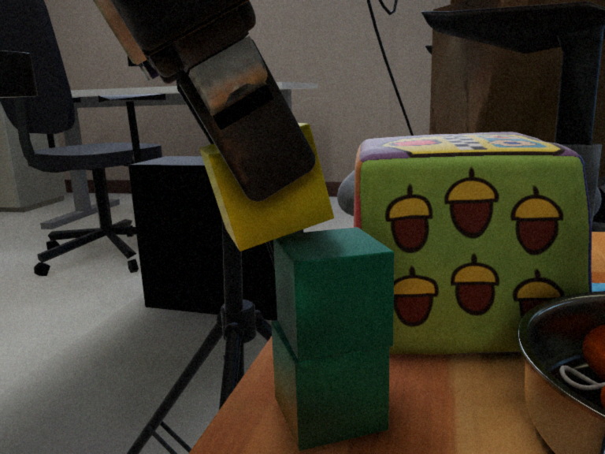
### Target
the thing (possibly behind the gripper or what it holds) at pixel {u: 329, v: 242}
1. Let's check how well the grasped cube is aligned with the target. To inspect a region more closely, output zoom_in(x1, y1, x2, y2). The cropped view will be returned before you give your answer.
zoom_in(120, 100, 440, 420)
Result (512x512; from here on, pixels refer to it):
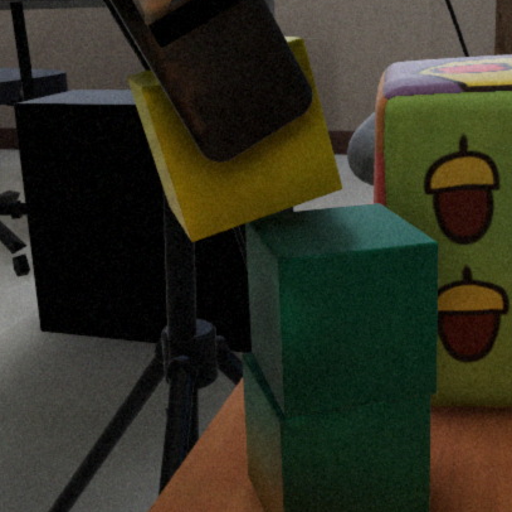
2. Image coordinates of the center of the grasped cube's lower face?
(250, 198)
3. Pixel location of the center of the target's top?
(335, 227)
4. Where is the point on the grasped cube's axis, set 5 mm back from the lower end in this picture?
(243, 175)
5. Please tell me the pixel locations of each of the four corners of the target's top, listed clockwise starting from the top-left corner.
(243, 215), (380, 201), (440, 241), (278, 260)
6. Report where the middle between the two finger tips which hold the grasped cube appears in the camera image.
(239, 125)
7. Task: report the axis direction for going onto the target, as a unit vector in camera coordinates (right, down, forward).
[0.03, 0.97, 0.25]
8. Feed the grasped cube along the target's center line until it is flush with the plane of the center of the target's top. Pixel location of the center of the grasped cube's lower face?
(251, 217)
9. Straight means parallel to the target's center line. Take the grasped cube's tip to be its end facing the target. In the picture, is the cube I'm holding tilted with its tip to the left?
No
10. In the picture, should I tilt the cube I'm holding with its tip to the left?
Yes
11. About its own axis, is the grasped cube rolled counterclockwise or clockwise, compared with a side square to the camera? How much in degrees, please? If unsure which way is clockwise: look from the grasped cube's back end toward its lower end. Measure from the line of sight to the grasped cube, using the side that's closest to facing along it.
9° counterclockwise
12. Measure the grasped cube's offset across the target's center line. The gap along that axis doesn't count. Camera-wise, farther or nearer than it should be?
Farther
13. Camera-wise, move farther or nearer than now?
Nearer
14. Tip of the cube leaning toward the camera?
No
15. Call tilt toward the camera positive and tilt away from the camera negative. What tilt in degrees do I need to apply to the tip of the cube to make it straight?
+2°
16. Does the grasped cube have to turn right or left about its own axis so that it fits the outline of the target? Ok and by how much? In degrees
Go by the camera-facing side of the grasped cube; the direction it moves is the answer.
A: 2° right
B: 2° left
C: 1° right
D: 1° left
B
